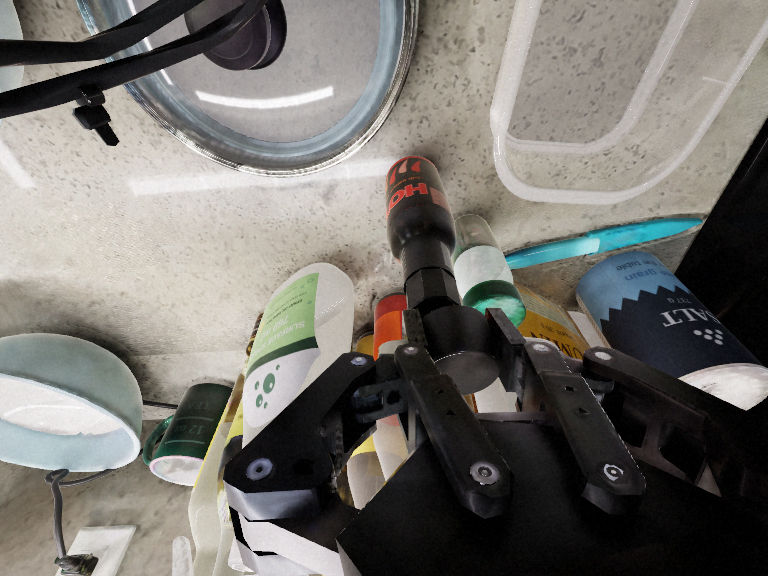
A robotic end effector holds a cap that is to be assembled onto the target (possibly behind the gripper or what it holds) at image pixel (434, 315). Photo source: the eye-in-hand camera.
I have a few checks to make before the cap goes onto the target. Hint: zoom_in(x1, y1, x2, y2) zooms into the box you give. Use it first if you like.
zoom_in(370, 250, 530, 410)
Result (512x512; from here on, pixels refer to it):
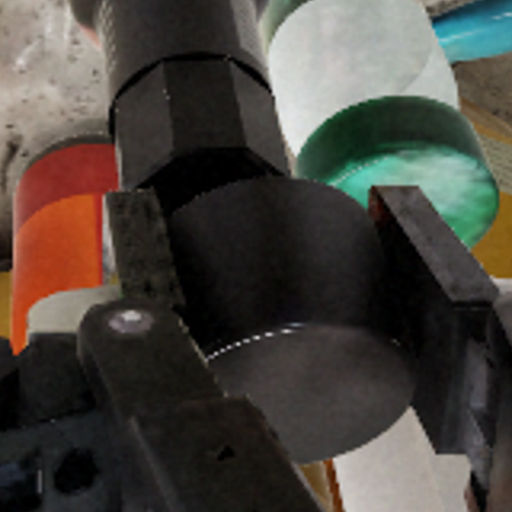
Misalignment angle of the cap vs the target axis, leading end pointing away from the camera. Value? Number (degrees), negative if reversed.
0.2
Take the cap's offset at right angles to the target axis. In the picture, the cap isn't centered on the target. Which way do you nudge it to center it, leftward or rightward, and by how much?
Leftward, 6.7 mm
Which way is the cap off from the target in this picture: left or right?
right
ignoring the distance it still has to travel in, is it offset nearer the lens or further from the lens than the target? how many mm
nearer the lens, 5.0 mm
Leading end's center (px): x=259, y=257
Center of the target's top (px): x=206, y=208
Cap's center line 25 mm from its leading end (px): x=290, y=399
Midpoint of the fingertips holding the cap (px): x=256, y=246
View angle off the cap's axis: 49.0 degrees
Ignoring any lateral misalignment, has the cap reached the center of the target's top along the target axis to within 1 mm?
No
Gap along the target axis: 16.3 mm
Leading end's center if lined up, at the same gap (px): x=218, y=286
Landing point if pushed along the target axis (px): x=243, y=180
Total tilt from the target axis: 0.8 degrees
